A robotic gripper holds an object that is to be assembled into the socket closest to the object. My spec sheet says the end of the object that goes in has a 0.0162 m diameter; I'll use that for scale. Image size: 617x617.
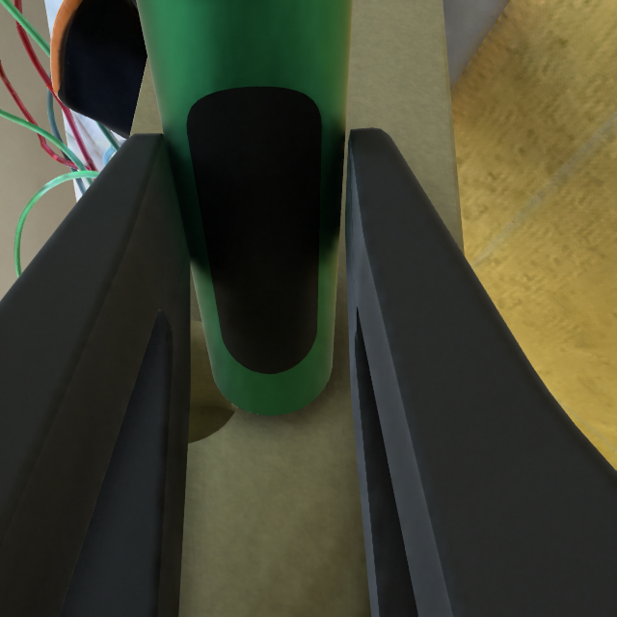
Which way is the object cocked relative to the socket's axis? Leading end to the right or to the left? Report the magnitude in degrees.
1.1° left
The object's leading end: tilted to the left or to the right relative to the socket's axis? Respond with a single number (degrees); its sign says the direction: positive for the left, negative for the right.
1.1
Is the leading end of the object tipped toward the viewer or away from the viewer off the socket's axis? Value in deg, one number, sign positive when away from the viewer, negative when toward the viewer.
-5.2
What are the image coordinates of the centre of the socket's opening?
(178, 379)
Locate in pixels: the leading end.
(272, 364)
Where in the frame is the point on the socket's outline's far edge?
(168, 321)
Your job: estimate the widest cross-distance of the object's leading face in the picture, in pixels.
120
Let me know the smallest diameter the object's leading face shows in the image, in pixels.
102
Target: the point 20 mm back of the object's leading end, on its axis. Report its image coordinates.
(265, 270)
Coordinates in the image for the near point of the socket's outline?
(189, 443)
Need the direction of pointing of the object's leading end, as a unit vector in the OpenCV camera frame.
[0.00, 0.59, 0.81]
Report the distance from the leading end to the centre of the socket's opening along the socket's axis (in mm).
3
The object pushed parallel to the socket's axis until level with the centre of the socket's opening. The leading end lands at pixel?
(273, 374)
